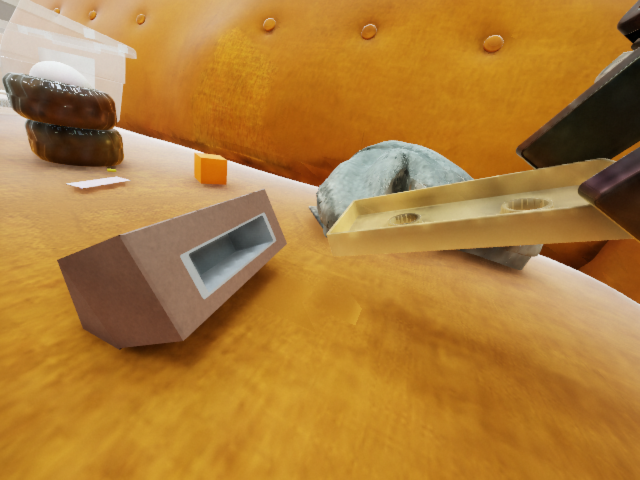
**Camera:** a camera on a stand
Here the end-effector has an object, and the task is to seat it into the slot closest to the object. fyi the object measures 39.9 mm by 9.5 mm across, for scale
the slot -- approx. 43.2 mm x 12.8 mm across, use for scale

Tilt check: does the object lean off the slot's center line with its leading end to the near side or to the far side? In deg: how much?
6.8° to the far side
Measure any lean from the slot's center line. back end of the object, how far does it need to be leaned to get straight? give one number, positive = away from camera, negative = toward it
+6.8°
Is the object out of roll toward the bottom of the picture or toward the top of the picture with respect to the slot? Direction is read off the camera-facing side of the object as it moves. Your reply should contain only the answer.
Down
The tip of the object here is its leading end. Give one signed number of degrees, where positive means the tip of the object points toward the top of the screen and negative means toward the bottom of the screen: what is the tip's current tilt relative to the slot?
7.6
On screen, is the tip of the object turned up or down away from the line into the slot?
up
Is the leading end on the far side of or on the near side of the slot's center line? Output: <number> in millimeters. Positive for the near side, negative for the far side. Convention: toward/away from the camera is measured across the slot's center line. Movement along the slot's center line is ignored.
-28.9
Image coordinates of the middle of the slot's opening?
(241, 246)
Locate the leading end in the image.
(343, 224)
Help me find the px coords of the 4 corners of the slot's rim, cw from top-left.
(188, 254), (262, 215), (273, 241), (208, 292)
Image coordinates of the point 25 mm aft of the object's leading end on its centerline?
(403, 217)
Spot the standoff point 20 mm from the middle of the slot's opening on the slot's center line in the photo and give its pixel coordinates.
(287, 232)
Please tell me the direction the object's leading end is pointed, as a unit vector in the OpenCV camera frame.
[-0.89, 0.09, 0.45]
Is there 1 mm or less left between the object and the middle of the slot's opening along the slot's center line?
No
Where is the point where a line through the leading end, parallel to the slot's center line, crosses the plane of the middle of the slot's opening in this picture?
(281, 241)
